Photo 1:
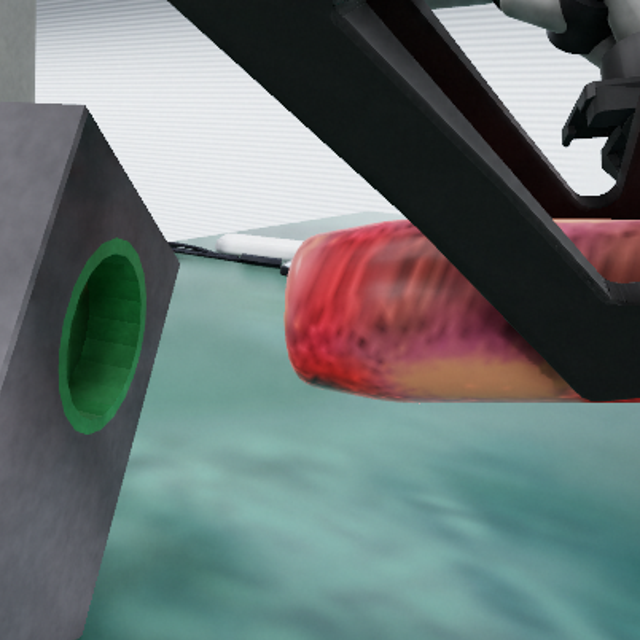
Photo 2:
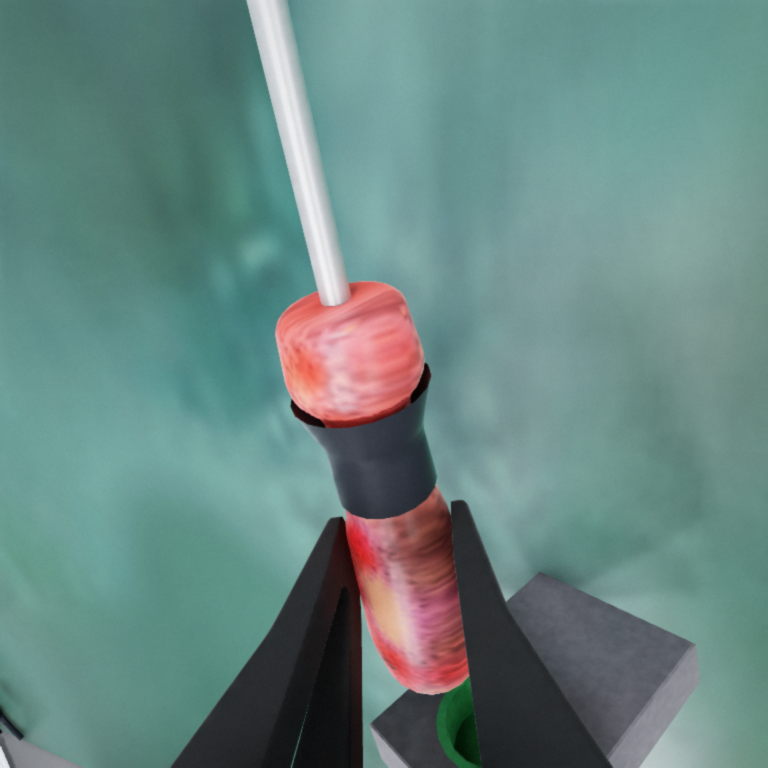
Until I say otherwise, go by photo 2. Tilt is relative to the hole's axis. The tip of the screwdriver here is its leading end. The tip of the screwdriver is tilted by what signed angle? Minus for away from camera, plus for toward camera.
-12°

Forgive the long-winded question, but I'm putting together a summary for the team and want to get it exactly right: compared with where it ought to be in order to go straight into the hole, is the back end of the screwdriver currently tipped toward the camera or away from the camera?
Toward

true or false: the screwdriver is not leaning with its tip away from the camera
false

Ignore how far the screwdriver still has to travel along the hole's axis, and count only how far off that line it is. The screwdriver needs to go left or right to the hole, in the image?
Right

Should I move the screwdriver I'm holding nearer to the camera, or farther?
I should move it farther.

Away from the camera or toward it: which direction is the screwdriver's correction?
Away from the camera.

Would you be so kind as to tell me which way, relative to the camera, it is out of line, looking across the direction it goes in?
Toward the camera
